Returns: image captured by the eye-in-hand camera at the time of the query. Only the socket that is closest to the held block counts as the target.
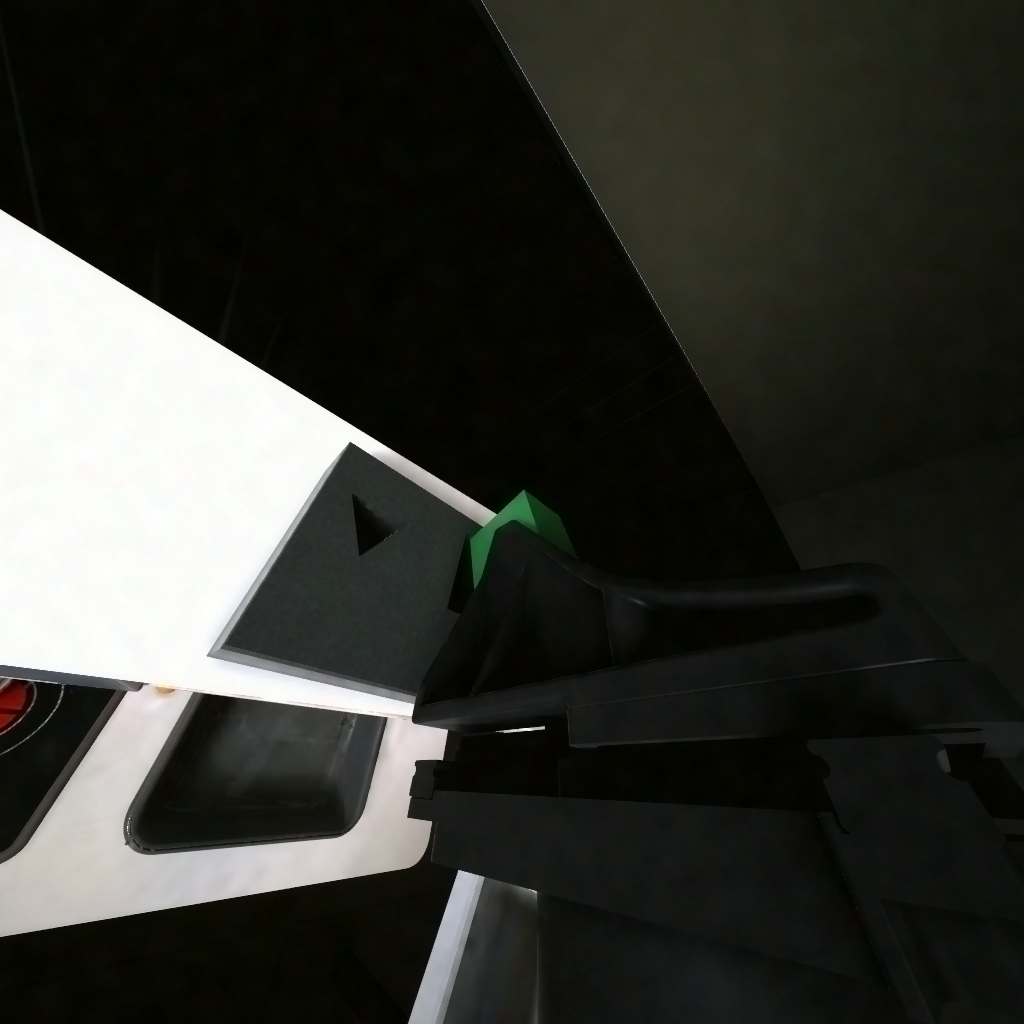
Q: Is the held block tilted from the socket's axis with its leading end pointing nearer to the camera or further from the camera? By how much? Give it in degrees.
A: nearer, 13 degrees

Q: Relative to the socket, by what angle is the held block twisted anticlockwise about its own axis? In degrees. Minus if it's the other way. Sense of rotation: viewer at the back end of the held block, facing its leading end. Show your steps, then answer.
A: Across its leading end, its midline runs from (472, 565) to (512, 586)
Matched to the socket, that would run from (472, 565) to (512, 587)
So it's rolled about 0°
So: 0
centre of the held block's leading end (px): (492, 576)
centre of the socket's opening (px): (480, 580)
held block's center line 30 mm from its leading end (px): (537, 539)
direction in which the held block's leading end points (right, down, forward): [-0.69, 0.63, 0.35]
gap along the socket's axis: 8.8 mm
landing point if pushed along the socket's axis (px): (481, 580)
